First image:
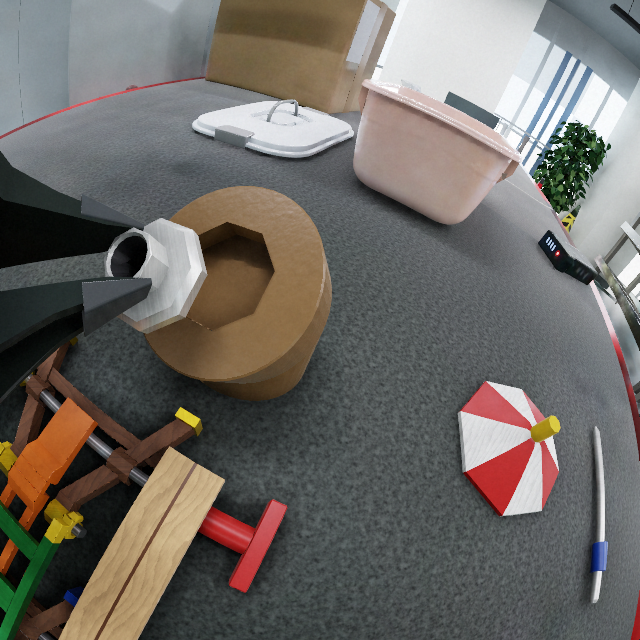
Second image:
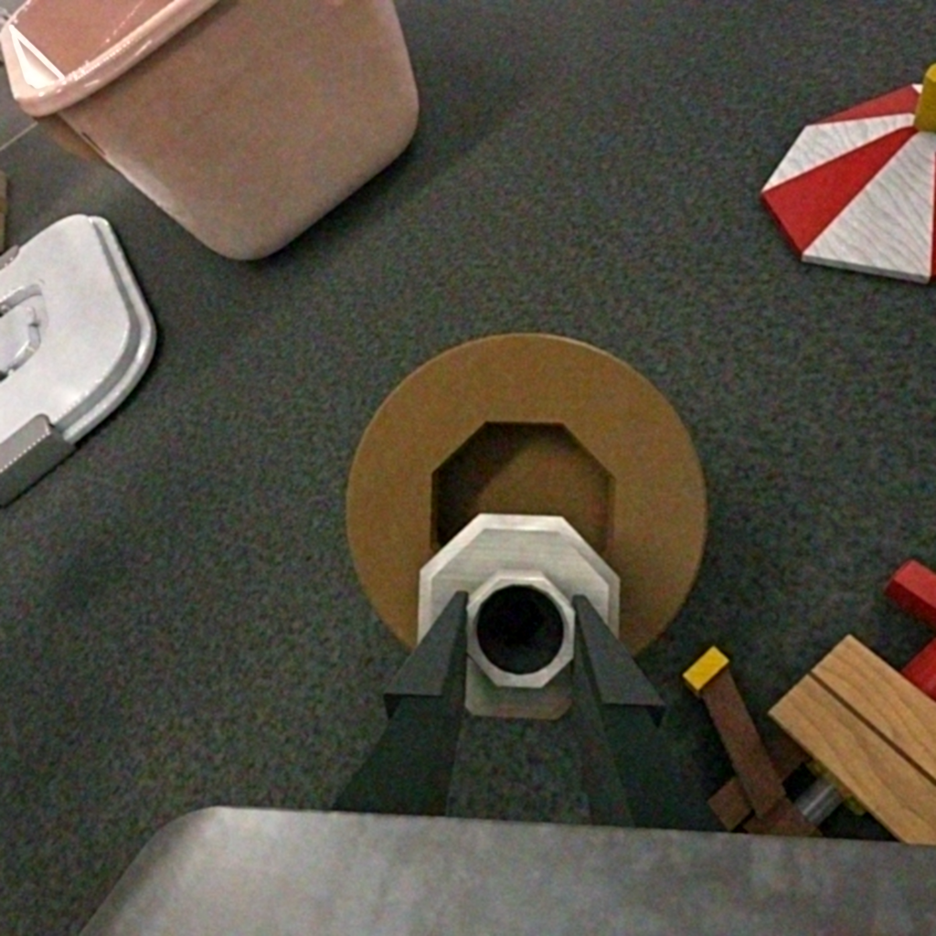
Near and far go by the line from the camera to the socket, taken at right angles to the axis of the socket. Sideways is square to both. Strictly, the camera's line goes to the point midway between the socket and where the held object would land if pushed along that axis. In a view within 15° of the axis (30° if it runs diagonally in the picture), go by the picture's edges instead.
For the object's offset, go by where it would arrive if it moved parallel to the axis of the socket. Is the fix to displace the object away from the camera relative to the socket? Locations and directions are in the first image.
No

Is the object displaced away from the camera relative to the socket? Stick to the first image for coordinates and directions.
Yes

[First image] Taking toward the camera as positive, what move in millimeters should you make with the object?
12.9 mm

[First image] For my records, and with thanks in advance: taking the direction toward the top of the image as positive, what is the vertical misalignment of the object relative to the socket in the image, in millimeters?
-17.5 mm

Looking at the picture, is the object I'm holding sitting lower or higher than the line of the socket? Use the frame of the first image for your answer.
lower

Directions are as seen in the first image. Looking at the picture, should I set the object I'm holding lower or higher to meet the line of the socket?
higher

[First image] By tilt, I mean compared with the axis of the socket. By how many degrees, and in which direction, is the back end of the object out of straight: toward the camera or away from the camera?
4°, toward the camera
